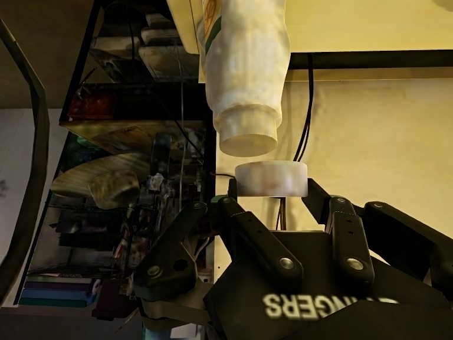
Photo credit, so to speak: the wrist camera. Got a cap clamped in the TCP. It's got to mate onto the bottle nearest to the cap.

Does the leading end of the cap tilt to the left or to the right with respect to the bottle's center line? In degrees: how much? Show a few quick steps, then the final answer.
Leading end at (269, 166)
20 mm back along its center line: (270, 189)
If it were straight, that would be at (271, 189)
The difference has a component of 1.0 px to the left
At about 1.18 px/mm, that's 1.0 / 1.18 = 0.8 mm
Its back end leans asin(0.8 / 20) = 2° that way, so its leading end points to the right
Answer: 2° right
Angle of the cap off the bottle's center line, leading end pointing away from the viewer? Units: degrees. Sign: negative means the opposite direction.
-7
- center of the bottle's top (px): (248, 147)
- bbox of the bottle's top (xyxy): [219, 134, 277, 157]
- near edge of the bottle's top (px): (245, 134)
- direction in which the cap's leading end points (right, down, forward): [0.00, -0.99, 0.15]
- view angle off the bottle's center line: 67°
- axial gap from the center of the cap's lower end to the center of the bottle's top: 21.9 mm
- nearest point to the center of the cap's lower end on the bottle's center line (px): (249, 169)
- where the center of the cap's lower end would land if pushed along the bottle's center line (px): (267, 144)
